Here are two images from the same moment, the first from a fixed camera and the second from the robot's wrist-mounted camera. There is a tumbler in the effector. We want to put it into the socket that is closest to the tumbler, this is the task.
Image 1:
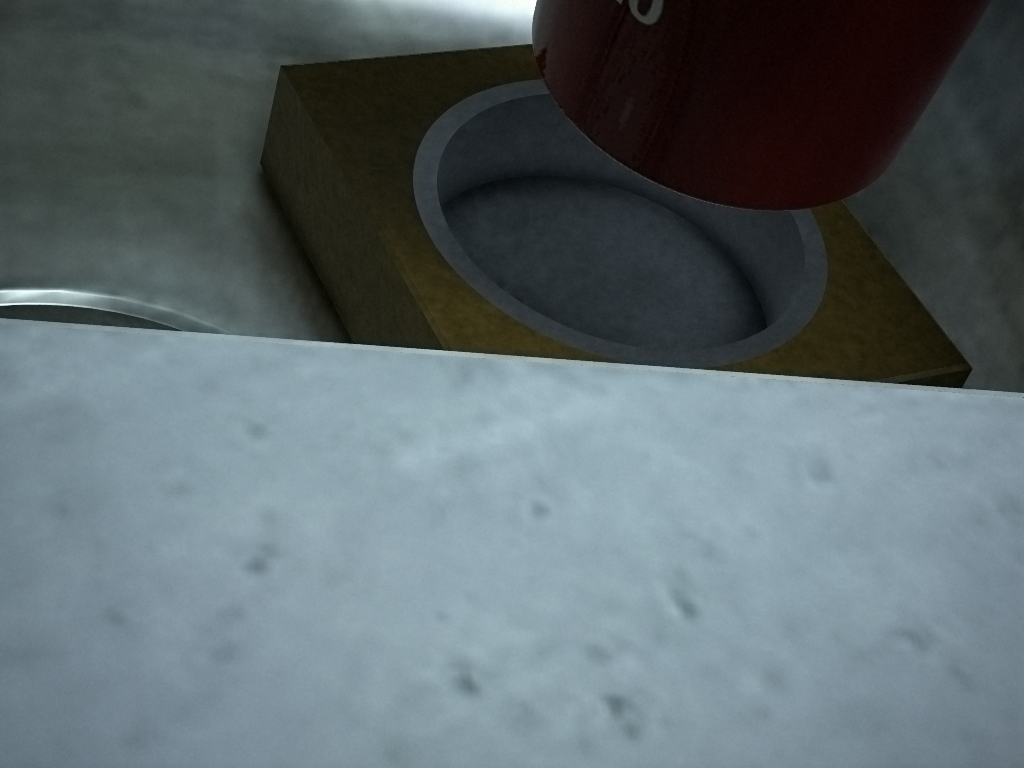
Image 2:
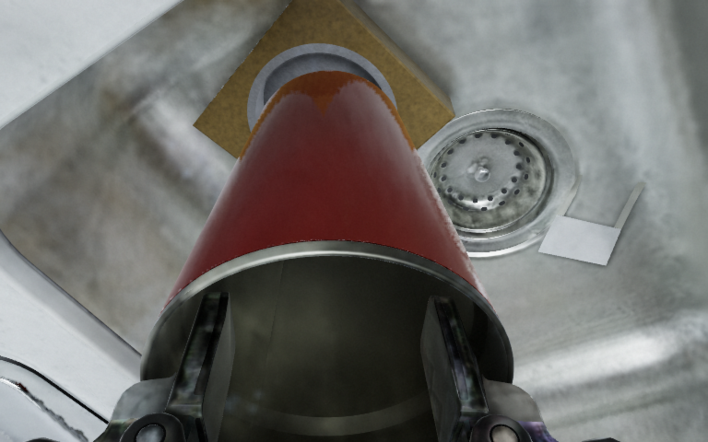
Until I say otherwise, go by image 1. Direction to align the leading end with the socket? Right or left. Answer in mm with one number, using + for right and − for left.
-7.4
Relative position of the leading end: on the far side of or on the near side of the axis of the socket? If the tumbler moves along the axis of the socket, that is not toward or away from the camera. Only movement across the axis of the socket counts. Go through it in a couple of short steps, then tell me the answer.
Image 1: leading end at [718, 76], socket at [623, 214]
Image 2: leading end at [330, 141], socket at [322, 120]
Let g be the gap along the axis, d the offset away from image 1's camera, and s the offset to the right in image 1
s ≈ 7.4 mm
In image 1 it looks 28.9 mm out along the axis: 0.79 g + 0.61 d - 0.01 s = 28.9
In image 2 it looks 6.1 mm across the axis (right is positive): -0.94 d - 0.35 s = 6.1
Solving: g = 43.8 mm, d = -9.2 mm
Answer: near side
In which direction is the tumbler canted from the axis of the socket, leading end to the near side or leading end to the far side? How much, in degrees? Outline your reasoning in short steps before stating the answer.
If it were straight, the tumbler would be seen about 57° from end-on
It's seen about 52° from end-on
Its tail end leans 57 - 52 = 5° to the near side, so its leading end points to the far side
Answer: 5 deg to the far side
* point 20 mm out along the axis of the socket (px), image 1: [652, 135]
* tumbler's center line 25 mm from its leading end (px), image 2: [330, 166]
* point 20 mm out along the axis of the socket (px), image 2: [318, 135]
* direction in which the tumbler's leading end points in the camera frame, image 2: [-0.04, -0.56, 0.83]
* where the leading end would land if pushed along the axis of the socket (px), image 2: [337, 106]
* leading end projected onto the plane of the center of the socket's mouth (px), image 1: [648, 255]
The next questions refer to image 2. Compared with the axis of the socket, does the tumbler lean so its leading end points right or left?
left
